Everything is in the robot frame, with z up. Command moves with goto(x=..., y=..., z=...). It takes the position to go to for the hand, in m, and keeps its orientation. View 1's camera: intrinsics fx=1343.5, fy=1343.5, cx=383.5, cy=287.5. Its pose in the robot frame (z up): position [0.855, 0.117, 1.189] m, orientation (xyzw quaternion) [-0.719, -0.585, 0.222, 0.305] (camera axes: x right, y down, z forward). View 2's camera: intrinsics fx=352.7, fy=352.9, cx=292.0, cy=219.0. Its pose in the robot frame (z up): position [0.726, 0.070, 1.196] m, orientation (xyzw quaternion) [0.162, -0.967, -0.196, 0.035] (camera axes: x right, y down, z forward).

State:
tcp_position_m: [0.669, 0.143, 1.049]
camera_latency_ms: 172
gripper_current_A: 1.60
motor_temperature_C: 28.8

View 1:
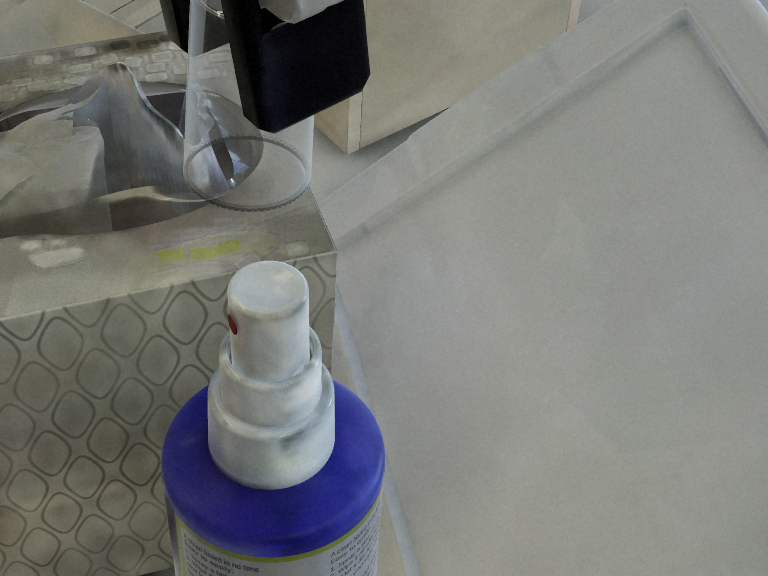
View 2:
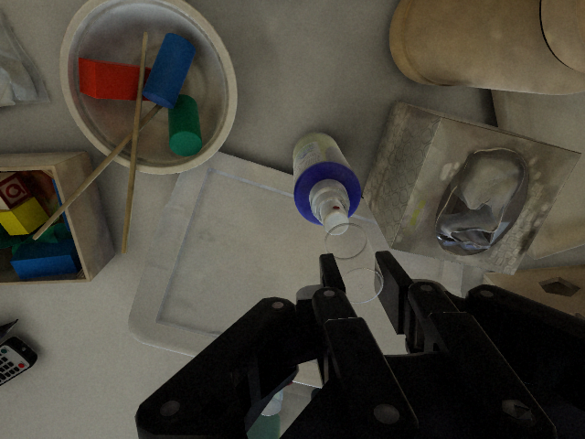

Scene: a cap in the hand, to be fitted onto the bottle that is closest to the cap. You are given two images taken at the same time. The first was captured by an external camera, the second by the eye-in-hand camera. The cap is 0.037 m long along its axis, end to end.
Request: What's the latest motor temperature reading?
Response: 28.8 C
